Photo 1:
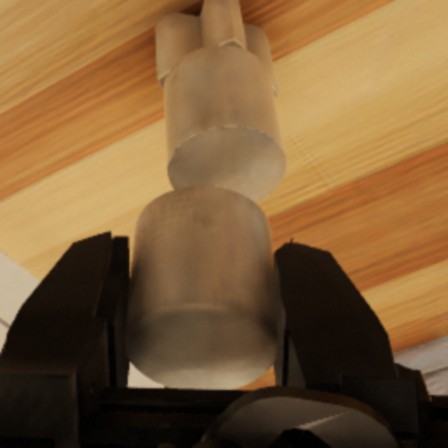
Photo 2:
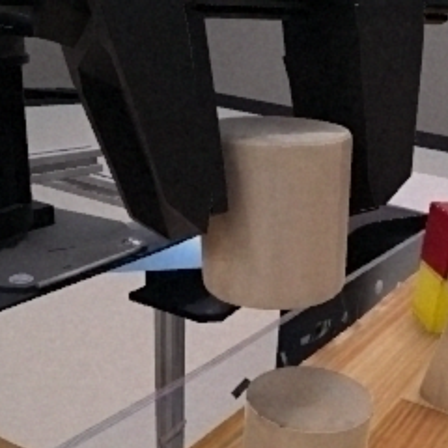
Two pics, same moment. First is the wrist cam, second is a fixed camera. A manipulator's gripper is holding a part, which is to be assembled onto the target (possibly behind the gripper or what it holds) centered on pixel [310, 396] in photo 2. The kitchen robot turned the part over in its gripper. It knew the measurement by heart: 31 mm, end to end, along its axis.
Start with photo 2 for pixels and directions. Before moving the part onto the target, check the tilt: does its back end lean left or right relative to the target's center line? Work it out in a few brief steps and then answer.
Leading end at (274, 283)
30 mm back along its center line: (274, 130)
If it were straight, that would be at (286, 131)
The difference has a component of 12.4 px left
At about 5.47 px/mm, that's 12.4 / 5.47 = 2.3 mm
Its back end leans asin(2.3 / 30) = 4° that way, so its leading end points right
So: left

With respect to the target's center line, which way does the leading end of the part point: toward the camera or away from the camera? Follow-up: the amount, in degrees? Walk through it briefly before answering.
If it were straight, the part would be seen about 69° from end-on
It's seen about 68° from end-on
Its back end leans 69 - 68 = 1° toward the camera, so its leading end points away from the camera
So: away, 1°

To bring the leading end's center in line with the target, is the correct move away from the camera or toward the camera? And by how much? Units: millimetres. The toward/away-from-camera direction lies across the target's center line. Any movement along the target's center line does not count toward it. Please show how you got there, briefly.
Photo 2: leading end at (274, 283), target at (310, 396)
Photo 1: leading end at (202, 230), target at (227, 169)
Let g be the gap along the axis, d the offset away from photo 2's camera, and s the offset to the right in photo 2
s ≈ -10.0 mm
In photo 2 it looks 22.2 mm out along the axis: 0.86 g + 0.51 d + 0.02 s = 22.2
In photo 1 it looks 12.2 mm out along the axis: 0.72 g - 0.56 d + 0.42 s = 12.2
Solving: g = 24.6 mm, d = 2.4 mm
So: toward, 2.4 mm
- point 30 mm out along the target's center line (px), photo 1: (238, 270)
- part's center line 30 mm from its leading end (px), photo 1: (201, 350)
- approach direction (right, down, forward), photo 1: [-0.02, -0.70, 0.72]
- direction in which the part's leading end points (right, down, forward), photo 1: [0.06, -0.68, 0.73]
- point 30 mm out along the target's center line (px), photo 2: (325, 268)
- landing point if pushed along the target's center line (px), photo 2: (266, 386)
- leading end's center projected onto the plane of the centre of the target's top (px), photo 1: (196, 149)

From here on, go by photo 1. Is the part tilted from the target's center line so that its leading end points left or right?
right

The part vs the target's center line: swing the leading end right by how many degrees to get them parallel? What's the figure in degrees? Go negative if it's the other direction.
-4

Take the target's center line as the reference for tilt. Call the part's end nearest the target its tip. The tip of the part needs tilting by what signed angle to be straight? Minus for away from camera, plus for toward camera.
+2°

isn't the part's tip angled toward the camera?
no
